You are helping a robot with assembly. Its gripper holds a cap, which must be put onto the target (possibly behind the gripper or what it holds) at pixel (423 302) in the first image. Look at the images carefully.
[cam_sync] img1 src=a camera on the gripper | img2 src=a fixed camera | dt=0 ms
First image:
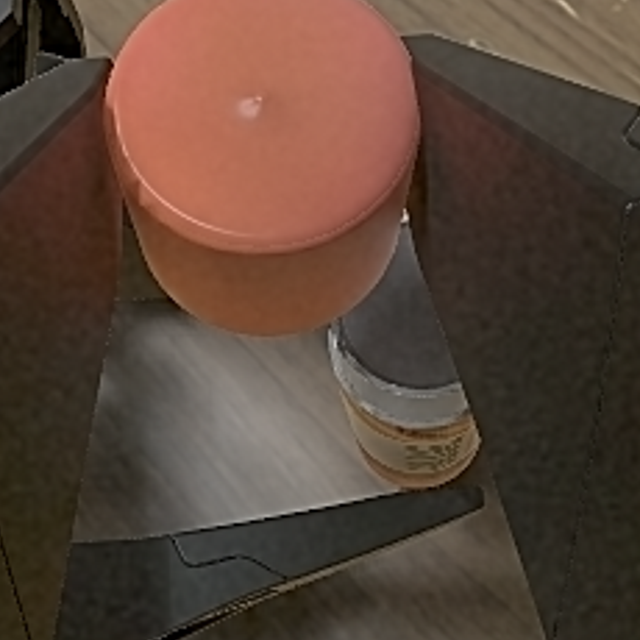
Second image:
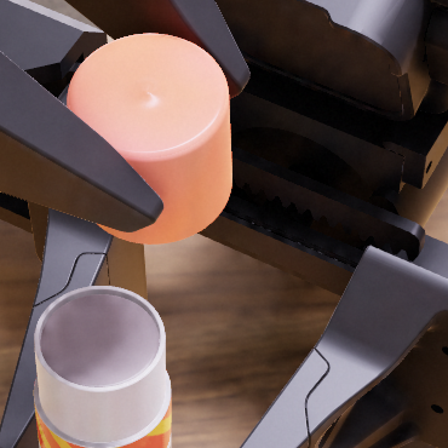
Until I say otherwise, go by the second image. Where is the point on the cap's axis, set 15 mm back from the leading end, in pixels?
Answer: (150,129)
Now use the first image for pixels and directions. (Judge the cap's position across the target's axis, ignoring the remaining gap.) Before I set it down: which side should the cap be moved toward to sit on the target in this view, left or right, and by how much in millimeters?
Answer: Right, 16 millimeters
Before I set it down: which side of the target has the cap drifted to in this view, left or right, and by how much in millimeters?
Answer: Left, 16 millimeters
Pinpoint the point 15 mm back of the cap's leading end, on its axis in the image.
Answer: (265,147)
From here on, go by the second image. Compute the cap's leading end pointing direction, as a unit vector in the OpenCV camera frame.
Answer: [0.03, 0.51, 0.86]
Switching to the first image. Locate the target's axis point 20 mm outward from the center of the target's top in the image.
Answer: (424,252)
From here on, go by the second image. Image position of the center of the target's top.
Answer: (99,336)
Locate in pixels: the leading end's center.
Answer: (155,180)
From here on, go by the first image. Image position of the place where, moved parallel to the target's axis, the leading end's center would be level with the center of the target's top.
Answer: (298,293)
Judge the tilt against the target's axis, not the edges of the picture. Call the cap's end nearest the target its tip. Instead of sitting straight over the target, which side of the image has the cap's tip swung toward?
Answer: Left
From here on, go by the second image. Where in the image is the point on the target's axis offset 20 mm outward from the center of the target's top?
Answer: (96,270)
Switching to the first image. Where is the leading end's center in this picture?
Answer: (268,209)
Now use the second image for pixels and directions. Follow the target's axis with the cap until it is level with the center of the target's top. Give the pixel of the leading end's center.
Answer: (156,285)
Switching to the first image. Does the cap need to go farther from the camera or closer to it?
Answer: Closer to the camera, by 4 mm.
